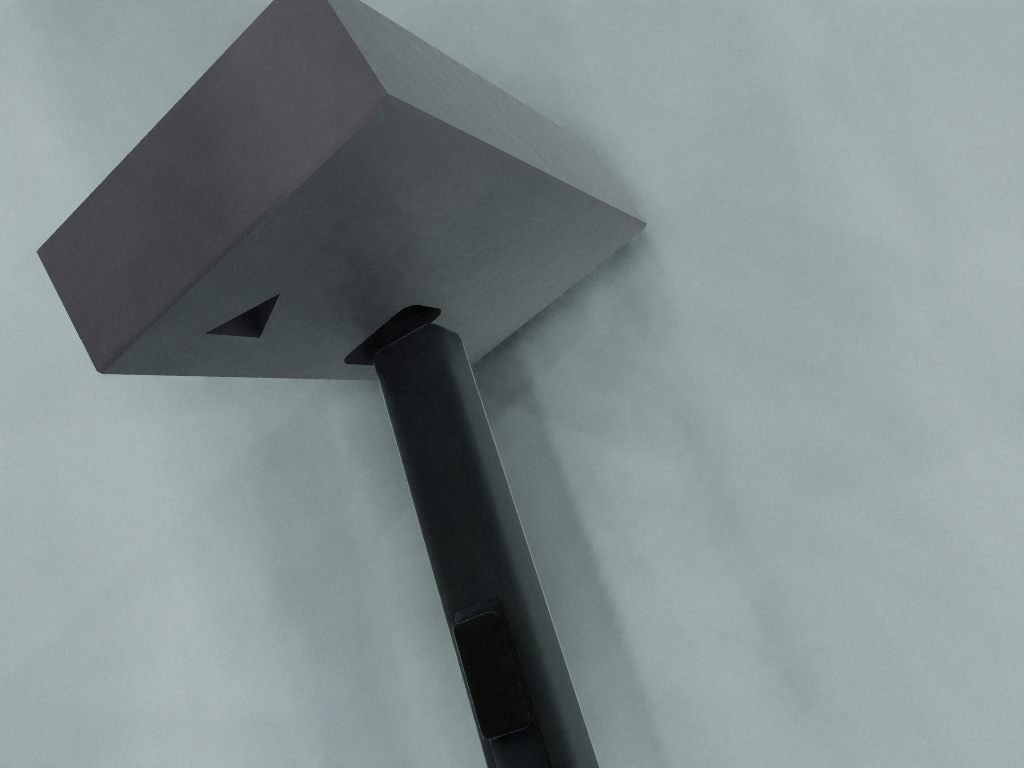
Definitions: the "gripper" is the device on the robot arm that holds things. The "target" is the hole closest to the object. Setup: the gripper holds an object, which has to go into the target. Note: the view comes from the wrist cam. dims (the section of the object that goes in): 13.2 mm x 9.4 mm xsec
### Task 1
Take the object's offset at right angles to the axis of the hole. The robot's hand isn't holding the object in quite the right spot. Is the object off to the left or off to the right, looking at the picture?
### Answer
It's off to the right.
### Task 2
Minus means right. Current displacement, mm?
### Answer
-2.6 mm
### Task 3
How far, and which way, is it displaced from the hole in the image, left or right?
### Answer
2.6 mm right
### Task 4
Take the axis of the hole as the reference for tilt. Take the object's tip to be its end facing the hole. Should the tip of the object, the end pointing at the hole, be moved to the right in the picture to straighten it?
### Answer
No
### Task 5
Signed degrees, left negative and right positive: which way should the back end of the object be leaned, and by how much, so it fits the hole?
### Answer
+13°
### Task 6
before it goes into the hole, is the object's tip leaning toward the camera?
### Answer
no
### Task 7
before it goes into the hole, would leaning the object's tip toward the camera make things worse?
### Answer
no
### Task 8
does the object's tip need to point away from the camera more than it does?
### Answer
no
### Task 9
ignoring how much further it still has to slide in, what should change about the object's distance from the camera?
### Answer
make it farther
